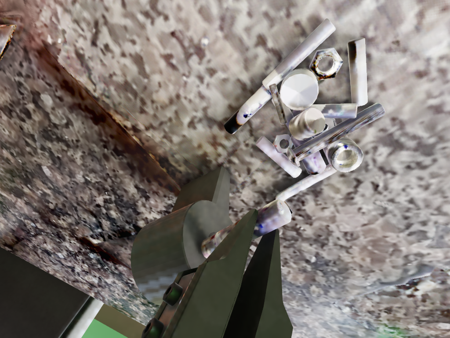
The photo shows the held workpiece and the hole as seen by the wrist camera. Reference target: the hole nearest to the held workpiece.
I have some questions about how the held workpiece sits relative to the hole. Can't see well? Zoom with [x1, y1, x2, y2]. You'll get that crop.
[140, 190, 240, 290]
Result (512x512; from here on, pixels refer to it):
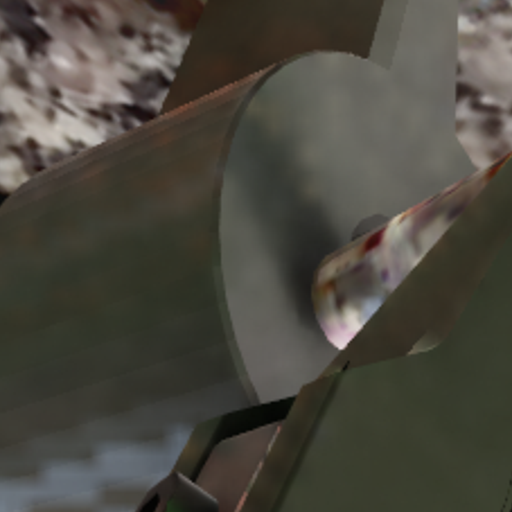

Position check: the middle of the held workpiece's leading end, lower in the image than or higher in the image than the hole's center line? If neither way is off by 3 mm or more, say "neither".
neither

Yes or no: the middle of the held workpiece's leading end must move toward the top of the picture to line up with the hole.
yes

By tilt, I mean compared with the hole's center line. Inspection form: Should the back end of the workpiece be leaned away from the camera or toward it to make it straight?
The back end should be leaned 6° away from the camera.

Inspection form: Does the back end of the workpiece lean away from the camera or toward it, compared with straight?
The back end leans 6° toward the camera.

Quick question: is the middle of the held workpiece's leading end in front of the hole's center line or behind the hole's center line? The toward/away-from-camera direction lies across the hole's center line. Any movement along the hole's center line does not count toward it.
in front

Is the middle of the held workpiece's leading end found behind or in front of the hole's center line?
in front
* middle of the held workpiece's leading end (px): (347, 307)
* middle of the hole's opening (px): (389, 274)
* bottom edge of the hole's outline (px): (407, 337)
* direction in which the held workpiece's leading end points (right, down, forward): [-0.69, 0.51, 0.52]
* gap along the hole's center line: 2 mm
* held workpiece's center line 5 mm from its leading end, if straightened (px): (389, 293)
